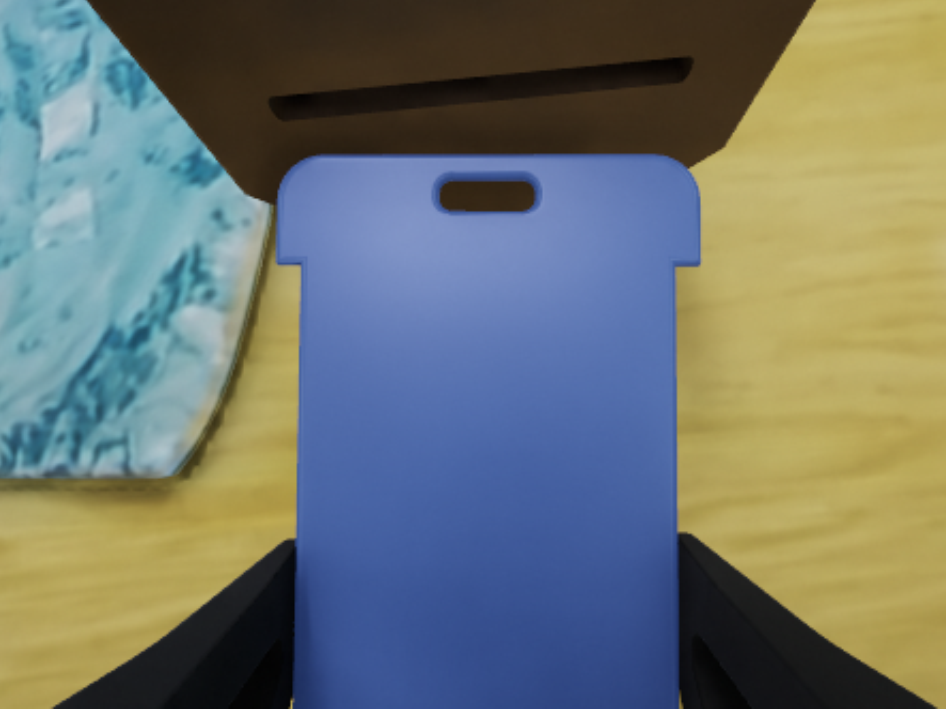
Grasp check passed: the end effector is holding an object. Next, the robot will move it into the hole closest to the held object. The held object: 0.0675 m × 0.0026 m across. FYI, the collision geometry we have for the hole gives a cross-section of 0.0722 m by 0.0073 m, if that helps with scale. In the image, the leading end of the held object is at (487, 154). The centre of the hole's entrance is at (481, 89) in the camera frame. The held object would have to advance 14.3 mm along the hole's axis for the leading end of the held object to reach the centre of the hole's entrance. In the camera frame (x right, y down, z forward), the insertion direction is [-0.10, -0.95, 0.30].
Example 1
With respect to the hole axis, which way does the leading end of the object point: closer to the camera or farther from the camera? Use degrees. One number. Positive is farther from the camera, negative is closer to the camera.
-15

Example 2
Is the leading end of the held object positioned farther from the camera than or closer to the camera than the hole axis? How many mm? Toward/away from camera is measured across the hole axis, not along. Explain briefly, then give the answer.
Leading end at (487, 154), hole at (481, 89)
Gap along the axis ≈ 14.3 mm
Pushed straight in, it lands at (479, 79)
Its miss has a component of 10.4 px closer to the camera
Scale that way ≈ 3.61 px/mm
Offset = 10.4 / 3.61 = 2.9 mm
Final answer: 2.9 mm closer

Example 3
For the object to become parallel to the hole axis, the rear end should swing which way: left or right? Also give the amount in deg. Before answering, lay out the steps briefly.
Leading end at (487, 154)
50 mm back along its center line: (485, 470)
If it were straight, that would be at (522, 475)
The difference has a component of 38.6 px left
At about 6.79 px/mm, that's 38.6 / 6.79 = 5.7 mm
Its rear end leans asin(5.7 / 50) = 7° that way, so its leading end points right
Final answer: 7 degrees right
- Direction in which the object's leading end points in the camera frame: [0.01, -1.00, 0.05]
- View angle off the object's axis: 75 degrees
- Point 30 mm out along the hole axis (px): (499, 252)
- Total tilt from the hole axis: 16 degrees
